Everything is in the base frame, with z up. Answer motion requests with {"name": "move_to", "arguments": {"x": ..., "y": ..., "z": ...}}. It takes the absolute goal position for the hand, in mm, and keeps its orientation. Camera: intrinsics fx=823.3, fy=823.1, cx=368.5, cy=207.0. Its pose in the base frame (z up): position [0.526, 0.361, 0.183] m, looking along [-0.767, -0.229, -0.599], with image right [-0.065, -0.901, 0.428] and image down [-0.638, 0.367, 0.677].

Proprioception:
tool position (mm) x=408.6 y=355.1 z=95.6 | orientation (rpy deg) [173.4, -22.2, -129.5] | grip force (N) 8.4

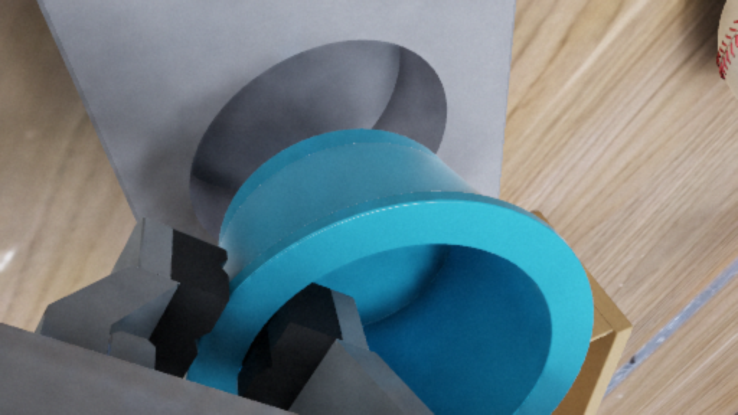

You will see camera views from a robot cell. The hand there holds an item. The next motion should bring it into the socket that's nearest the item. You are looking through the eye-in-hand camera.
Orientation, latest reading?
[173.4, -22.2, -129.5]

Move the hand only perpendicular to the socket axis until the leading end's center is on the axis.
{"name": "move_to", "arguments": {"x": 410.9, "y": 349.9, "z": 95.6}}

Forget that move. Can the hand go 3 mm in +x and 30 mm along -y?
{"name": "move_to", "arguments": {"x": 411.6, "y": 325.1, "z": 95.6}}
